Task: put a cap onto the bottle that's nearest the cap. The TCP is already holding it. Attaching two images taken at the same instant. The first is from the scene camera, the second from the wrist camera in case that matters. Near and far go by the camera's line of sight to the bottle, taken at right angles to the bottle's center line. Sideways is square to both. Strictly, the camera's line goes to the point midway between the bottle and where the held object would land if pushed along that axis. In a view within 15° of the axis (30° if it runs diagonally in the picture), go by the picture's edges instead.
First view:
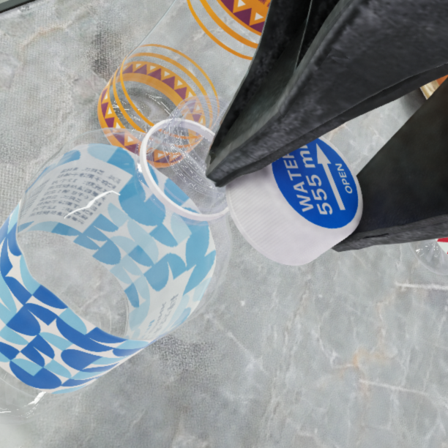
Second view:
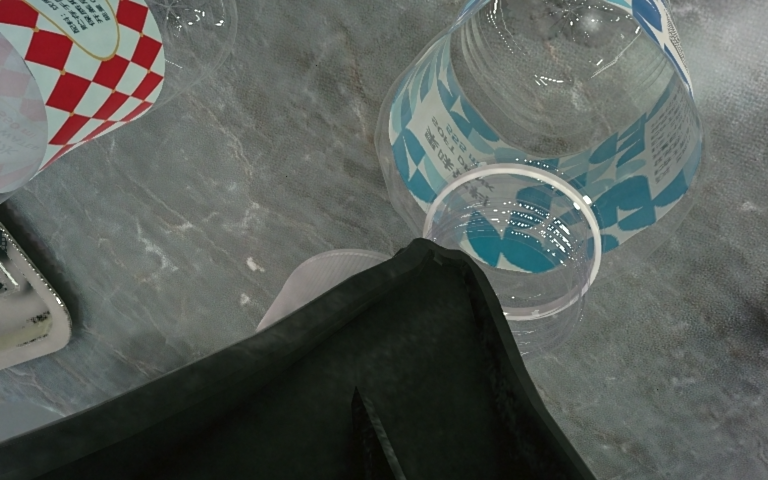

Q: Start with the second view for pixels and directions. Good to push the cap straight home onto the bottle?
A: Not yet. Shift the cap 16.6 mm right and 14.1 mm to the near side. Then slide it straight on.
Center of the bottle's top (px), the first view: (223, 138)
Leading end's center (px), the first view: (278, 208)
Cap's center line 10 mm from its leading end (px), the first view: (303, 188)
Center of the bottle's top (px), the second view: (492, 297)
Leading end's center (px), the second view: (367, 327)
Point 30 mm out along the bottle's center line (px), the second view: (453, 446)
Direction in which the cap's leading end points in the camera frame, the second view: [0.28, -0.50, 0.82]
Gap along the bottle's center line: 1.0 mm
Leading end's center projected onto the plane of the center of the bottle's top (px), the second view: (368, 324)
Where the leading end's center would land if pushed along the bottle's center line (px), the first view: (275, 210)
